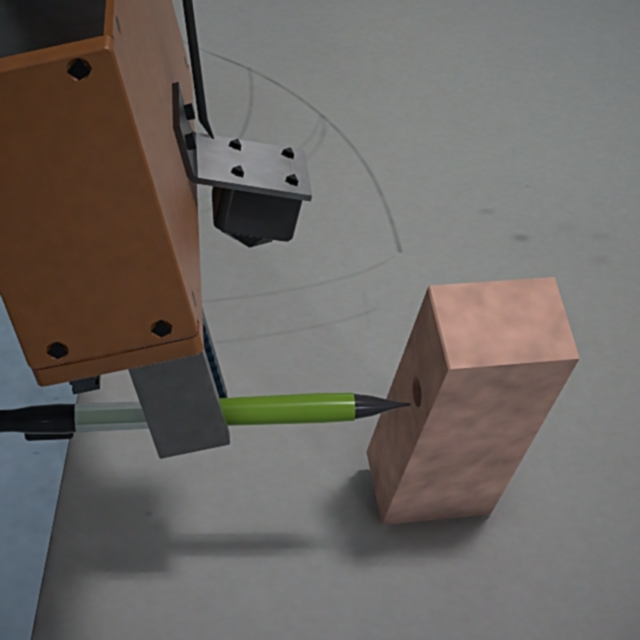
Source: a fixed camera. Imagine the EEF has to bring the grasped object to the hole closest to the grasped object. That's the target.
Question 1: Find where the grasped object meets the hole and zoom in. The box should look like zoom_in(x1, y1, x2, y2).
zoom_in(290, 320, 440, 470)
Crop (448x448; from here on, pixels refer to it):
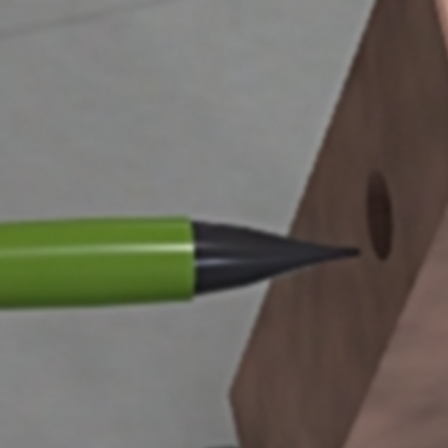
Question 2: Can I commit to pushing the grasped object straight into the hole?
Not yet. Swing the grasped object's rear end 3° toward the bottom of the picture and 7° to the near side, pivoting on its leading end. Move the grasped object 3.9 mm toward the top of the picture and 6.2 mm to the far side. Then push it straight in.
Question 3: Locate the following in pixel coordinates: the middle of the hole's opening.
[379, 215]
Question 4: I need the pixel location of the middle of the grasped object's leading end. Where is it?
[359, 252]
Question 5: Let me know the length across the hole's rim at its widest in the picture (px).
93 px
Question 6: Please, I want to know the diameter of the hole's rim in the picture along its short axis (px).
25 px
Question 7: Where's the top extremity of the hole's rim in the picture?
[375, 168]
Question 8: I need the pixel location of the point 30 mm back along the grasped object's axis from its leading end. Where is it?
[90, 263]
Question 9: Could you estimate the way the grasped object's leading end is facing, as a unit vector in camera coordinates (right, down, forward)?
[1.00, -0.04, 0.09]
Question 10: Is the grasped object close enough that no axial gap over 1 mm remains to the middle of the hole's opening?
No
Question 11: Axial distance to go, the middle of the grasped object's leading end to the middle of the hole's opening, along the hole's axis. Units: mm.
4.4 mm
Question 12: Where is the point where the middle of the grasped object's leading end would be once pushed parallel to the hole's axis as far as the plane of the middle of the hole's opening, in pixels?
[397, 248]
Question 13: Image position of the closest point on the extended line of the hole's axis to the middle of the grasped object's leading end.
[341, 218]
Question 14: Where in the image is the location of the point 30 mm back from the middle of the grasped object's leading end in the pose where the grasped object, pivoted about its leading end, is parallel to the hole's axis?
[96, 274]
